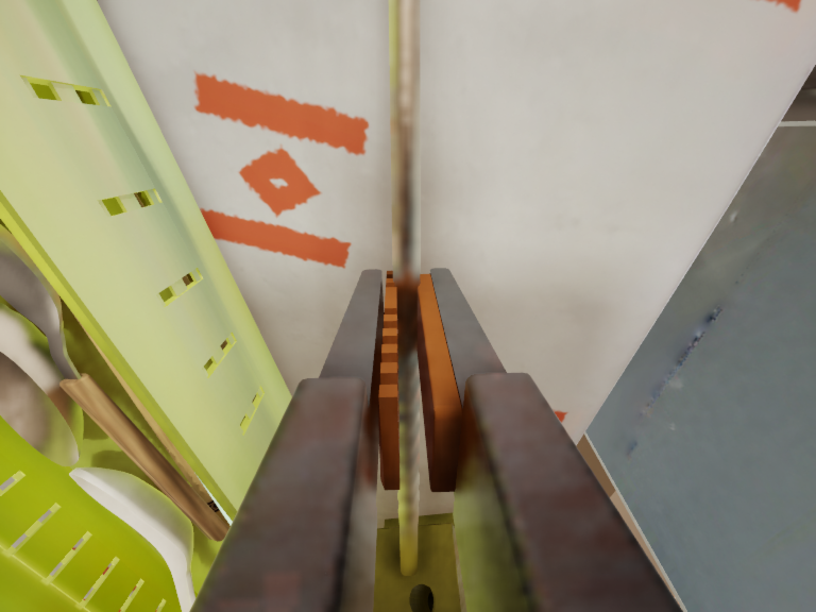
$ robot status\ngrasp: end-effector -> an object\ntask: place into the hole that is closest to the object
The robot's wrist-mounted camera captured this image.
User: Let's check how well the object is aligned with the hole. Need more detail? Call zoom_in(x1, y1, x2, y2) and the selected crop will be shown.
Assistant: zoom_in(340, 492, 460, 612)
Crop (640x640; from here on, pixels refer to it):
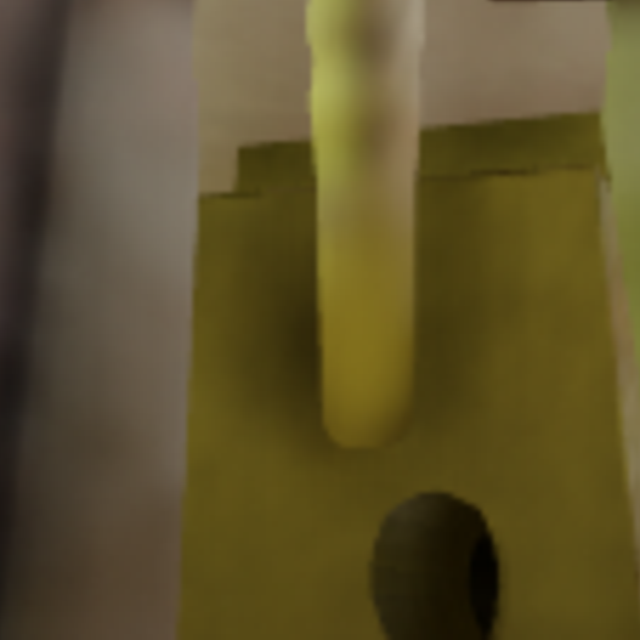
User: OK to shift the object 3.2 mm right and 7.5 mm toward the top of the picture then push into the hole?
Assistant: Not yet. That move goes the wrong way. Swing the object's rear end 10 deg left and 23 deg toward the bottom of the picture, pivoting on its leading end. Shift the object 3.2 mm right and 7.5 mm toward the bottom of the picture. Then slide it straight in.
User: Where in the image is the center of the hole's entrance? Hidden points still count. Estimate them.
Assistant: x=436, y=576
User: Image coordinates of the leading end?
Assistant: x=367, y=403
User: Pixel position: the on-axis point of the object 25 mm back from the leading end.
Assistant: x=366, y=126
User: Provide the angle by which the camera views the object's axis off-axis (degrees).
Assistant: 27 deg
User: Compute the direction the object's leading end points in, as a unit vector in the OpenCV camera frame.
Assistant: [0.00, 0.91, 0.42]
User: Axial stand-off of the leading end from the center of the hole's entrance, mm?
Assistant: Can't tell exactly when looking along the axis: about 1 to 15 mm. A look from the side would help.
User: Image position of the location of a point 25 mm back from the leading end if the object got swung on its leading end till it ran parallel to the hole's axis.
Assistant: x=266, y=357
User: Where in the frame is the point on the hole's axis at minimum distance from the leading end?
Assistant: x=426, y=575
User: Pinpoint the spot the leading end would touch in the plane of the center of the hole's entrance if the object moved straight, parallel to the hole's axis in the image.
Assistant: x=378, y=408
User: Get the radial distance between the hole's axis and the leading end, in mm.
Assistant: 8.2 mm
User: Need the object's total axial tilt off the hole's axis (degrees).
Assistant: 25 deg
